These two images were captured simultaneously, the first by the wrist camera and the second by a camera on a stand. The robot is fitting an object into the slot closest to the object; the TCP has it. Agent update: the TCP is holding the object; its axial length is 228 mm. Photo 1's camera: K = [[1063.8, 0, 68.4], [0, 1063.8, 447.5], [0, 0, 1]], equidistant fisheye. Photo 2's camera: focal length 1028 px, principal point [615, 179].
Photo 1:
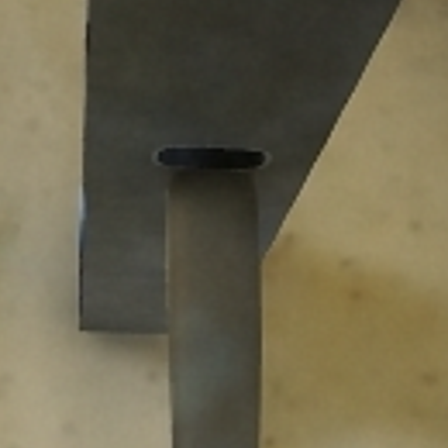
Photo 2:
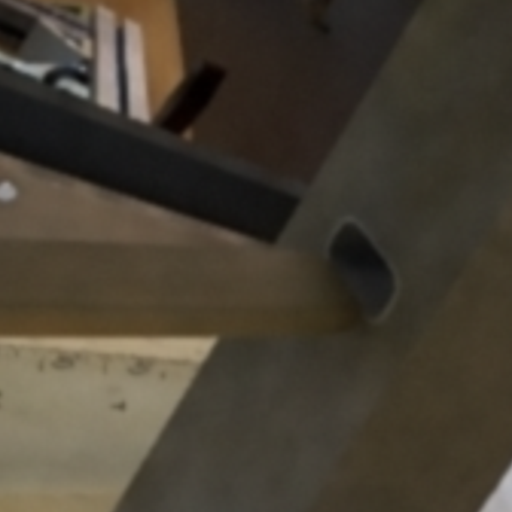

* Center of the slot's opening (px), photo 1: [211, 158]
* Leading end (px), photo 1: [211, 169]
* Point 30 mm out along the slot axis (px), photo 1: [216, 344]
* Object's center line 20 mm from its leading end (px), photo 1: [213, 293]
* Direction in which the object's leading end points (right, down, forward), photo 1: [0.00, -1.00, -0.01]
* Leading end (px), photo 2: [345, 293]
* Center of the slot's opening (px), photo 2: [360, 268]
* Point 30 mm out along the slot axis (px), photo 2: [151, 221]
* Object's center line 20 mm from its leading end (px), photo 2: [203, 290]
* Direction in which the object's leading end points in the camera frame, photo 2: [0.68, 0.10, 0.73]
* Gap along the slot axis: 0 mm
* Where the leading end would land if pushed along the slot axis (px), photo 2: [347, 293]
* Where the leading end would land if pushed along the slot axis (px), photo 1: [211, 168]
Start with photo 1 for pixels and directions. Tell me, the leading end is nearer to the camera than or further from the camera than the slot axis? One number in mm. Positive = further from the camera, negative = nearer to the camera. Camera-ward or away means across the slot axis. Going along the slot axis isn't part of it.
+4
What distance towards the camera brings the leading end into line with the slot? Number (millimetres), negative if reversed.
+4
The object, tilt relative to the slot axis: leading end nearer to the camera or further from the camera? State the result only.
Nearer
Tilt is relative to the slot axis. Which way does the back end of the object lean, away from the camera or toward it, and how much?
Away from the camera, 9 degrees.
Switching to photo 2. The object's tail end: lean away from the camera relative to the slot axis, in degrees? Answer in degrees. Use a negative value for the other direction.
+4
